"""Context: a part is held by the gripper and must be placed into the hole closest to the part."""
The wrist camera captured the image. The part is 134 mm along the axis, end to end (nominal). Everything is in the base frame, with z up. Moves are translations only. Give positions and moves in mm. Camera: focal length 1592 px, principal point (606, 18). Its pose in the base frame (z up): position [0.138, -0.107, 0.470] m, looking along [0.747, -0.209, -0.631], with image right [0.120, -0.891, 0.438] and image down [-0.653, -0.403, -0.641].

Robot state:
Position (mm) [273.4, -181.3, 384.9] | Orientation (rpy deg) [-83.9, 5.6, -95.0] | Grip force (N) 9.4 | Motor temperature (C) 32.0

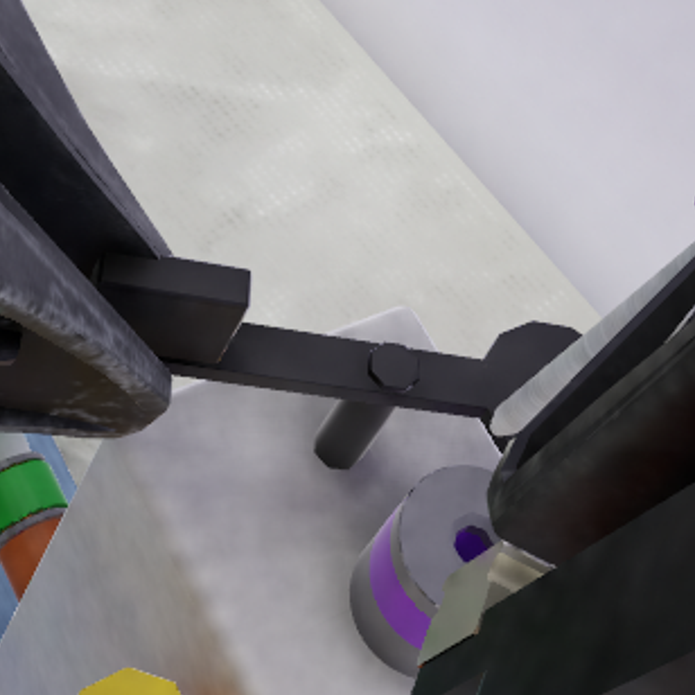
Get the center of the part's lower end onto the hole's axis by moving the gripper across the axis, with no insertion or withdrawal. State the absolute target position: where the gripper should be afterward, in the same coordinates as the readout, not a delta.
[270.1, -190.2, 384.9]
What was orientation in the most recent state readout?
[-83.9, 5.6, -95.0]
